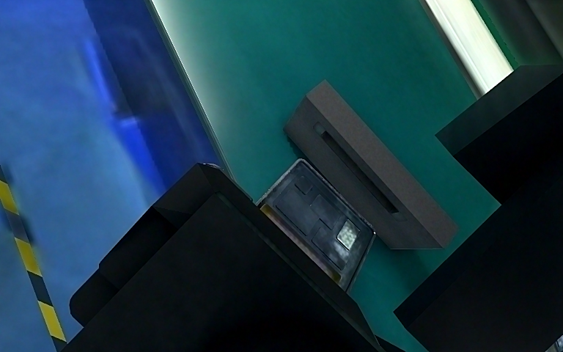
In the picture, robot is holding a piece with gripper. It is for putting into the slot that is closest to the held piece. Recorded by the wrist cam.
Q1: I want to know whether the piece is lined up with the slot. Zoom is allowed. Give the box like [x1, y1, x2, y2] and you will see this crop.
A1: [220, 90, 440, 310]
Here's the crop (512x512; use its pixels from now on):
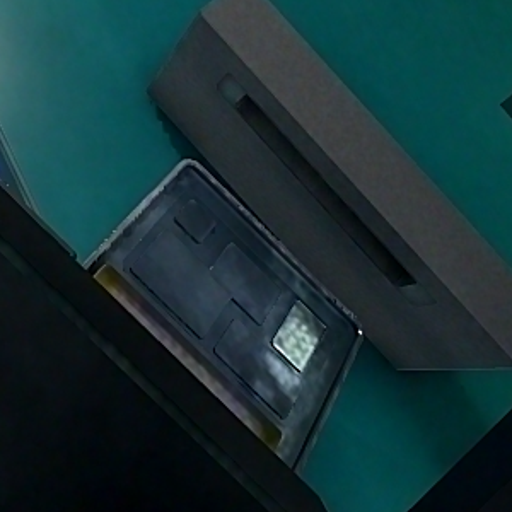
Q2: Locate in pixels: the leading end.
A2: [273, 245]
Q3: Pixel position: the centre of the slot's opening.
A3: [323, 192]
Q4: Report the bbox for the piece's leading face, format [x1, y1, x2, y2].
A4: [182, 156, 365, 332]
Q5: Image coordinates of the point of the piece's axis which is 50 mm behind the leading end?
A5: [199, 354]
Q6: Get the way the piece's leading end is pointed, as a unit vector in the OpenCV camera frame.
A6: [0.53, -0.55, 0.64]
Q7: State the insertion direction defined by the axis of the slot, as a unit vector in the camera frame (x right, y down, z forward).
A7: [0.70, -0.63, 0.35]
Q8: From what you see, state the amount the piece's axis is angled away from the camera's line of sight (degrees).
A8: 46 degrees
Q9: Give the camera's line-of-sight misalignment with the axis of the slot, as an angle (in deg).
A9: 59 degrees
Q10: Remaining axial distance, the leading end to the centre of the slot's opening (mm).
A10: 26.8 mm
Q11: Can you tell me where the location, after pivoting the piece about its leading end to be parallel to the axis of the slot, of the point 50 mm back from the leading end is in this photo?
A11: [166, 355]
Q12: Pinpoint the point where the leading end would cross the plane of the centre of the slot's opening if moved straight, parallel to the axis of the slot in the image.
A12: [323, 193]
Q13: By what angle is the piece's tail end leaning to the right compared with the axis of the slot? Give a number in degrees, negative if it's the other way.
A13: 7
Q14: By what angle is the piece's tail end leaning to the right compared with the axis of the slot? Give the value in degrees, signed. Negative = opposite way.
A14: 7
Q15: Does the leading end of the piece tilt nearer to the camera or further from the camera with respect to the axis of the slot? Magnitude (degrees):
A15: Further, 19 degrees
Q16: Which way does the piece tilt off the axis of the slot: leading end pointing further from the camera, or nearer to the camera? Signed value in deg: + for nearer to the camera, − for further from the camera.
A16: -19
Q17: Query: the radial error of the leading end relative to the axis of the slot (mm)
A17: 0.4 mm
